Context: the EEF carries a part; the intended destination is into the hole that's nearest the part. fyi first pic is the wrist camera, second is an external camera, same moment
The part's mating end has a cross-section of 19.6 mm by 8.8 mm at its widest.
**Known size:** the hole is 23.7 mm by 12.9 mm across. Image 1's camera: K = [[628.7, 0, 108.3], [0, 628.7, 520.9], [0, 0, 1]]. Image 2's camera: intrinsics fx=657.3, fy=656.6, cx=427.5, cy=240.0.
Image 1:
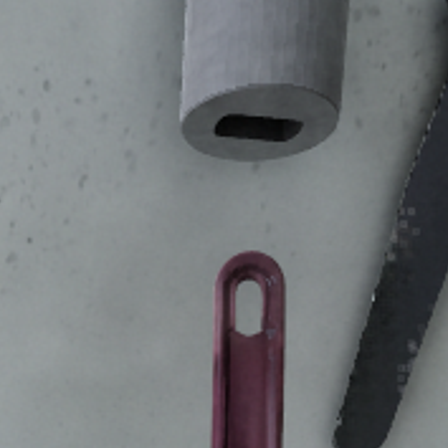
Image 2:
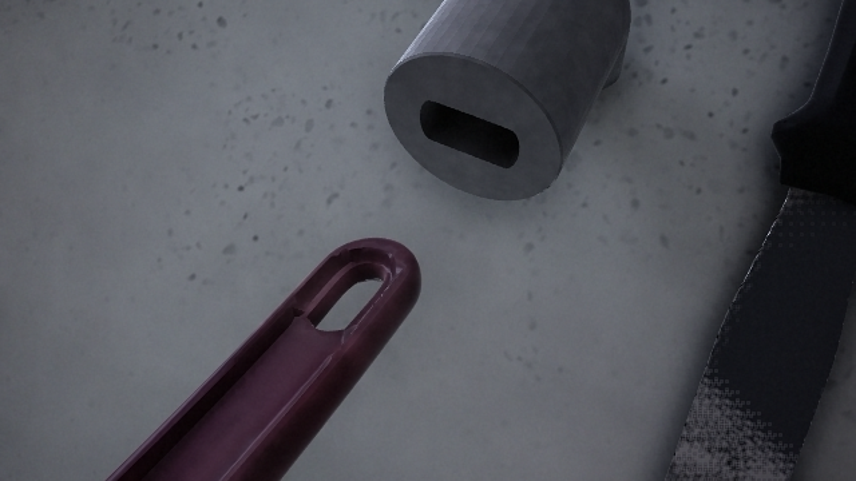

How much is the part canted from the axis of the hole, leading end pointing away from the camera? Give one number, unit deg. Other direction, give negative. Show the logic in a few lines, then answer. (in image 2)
If it were straight, the part would be seen about 64° from end-on
It's seen about 49° from end-on
Its tail end leans 64 - 49 = 15° toward the camera, so its leading end points away from the camera
Answer: 15

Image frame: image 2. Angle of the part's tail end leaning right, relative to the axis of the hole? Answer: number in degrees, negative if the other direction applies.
-7

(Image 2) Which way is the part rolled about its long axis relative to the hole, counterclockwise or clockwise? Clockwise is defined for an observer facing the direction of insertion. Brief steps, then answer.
Across its leading end, its midline runs from (374,246) to (418,258)
Matched to the hole, that would run from (373,241) to (418,262)
So it's rolled about 13° counterclockwise
Answer: counterclockwise
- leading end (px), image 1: (249,255)
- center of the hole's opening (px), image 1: (257,128)
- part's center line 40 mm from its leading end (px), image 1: (248,390)
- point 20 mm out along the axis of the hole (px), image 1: (252,205)
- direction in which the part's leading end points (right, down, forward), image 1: [0.04, -0.99, 0.15]
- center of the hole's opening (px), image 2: (468,134)
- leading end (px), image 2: (396,251)
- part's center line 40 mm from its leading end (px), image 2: (265,403)
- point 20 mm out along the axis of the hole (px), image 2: (426,202)
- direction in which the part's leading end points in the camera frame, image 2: [0.46, -0.56, 0.69]
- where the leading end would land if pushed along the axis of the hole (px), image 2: (468,134)
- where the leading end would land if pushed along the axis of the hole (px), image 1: (258,128)

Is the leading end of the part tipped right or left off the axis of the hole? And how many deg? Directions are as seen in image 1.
left, 3°

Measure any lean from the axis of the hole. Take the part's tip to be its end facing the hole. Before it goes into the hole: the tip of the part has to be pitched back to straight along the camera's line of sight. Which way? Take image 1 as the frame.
Toward the lens

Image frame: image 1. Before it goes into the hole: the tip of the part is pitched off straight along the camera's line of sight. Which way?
Away from the lens
